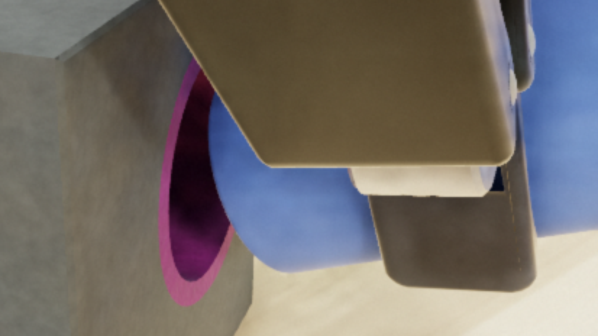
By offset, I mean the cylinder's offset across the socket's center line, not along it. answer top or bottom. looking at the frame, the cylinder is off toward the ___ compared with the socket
top
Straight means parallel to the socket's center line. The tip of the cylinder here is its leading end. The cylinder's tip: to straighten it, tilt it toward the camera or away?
Toward, by 18°.
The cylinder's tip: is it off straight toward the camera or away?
Away, by 18°.
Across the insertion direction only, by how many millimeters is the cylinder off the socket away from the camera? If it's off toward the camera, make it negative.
+4.6 mm
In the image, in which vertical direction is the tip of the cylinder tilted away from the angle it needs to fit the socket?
Down
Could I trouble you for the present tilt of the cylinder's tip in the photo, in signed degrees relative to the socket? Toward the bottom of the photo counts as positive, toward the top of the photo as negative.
+20°
